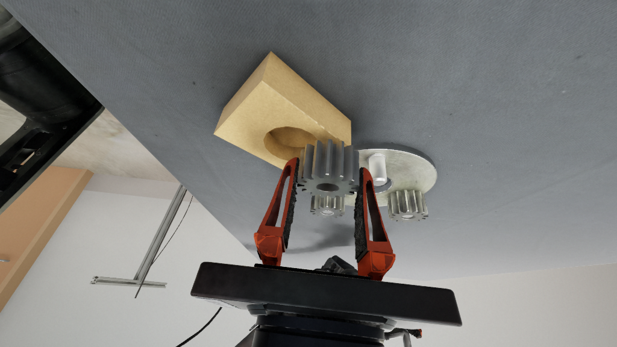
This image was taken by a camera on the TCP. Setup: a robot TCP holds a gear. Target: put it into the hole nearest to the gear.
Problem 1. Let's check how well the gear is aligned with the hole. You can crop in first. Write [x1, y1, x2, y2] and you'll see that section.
[210, 50, 440, 280]
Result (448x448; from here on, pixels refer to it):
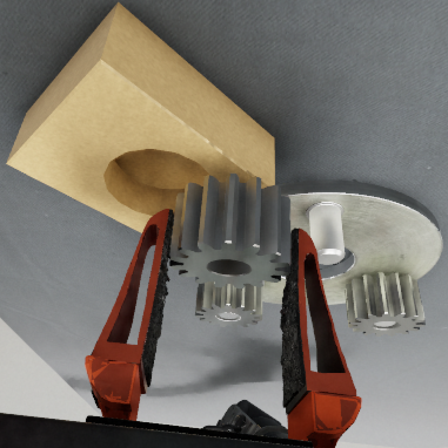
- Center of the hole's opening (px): [159, 187]
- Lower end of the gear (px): [232, 205]
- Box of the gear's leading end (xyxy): [176, 172, 290, 231]
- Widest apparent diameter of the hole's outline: 113 px
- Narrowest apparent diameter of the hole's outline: 66 px
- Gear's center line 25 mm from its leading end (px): [228, 267]
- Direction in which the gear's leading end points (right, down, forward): [0.09, -0.90, 0.43]
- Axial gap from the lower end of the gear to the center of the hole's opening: 7 mm
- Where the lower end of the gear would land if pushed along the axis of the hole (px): [233, 190]

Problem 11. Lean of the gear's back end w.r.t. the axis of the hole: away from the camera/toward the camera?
Away

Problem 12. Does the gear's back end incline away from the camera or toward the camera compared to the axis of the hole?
Away

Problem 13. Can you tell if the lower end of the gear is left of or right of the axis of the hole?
Right

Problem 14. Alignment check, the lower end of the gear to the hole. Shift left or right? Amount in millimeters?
Left, 28 mm

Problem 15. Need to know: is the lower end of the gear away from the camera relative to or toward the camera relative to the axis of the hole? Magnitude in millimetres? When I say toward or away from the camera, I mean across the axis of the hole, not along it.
Toward, 3 mm

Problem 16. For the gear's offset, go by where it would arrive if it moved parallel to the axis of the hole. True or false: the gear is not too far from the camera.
True

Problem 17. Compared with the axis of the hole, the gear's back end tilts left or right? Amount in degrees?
Left, 0.1 degrees
